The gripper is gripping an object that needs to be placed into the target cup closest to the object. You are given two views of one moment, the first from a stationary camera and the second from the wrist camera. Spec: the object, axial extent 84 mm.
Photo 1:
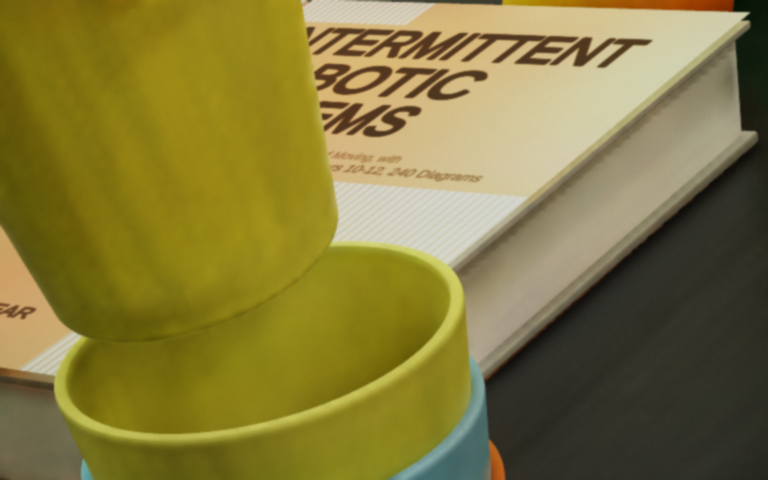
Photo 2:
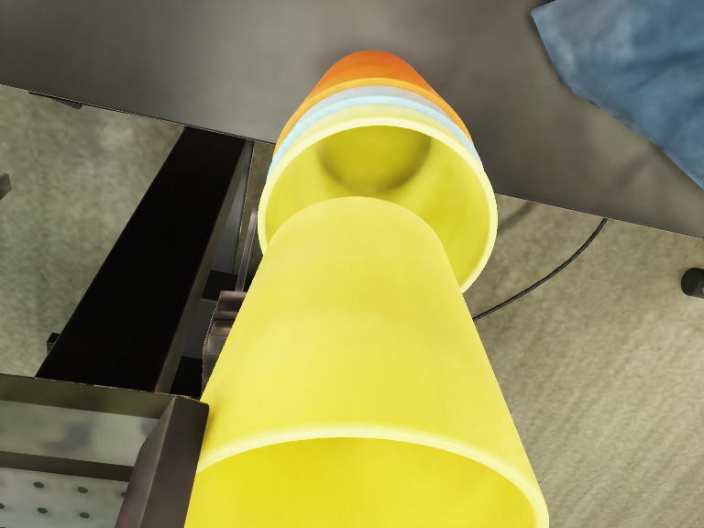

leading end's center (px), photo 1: [197, 261]
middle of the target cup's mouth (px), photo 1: [257, 333]
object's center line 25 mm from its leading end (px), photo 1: [153, 146]
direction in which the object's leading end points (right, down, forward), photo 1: [0.28, 0.83, 0.47]
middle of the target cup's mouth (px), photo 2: [377, 233]
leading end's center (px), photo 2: [355, 268]
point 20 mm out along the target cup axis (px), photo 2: [378, 267]
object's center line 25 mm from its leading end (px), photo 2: [354, 327]
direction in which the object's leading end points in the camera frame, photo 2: [0.01, -0.65, 0.76]
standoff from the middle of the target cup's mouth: 16.3 mm
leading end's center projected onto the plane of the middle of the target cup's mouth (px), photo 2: [355, 240]
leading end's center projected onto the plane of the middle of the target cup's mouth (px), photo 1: [218, 338]
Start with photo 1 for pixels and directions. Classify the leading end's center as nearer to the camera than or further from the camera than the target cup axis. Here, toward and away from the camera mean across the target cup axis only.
further
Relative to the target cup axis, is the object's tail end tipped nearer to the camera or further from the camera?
nearer
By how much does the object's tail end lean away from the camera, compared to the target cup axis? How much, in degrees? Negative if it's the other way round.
-5
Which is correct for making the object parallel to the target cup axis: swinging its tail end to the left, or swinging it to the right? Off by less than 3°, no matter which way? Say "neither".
right
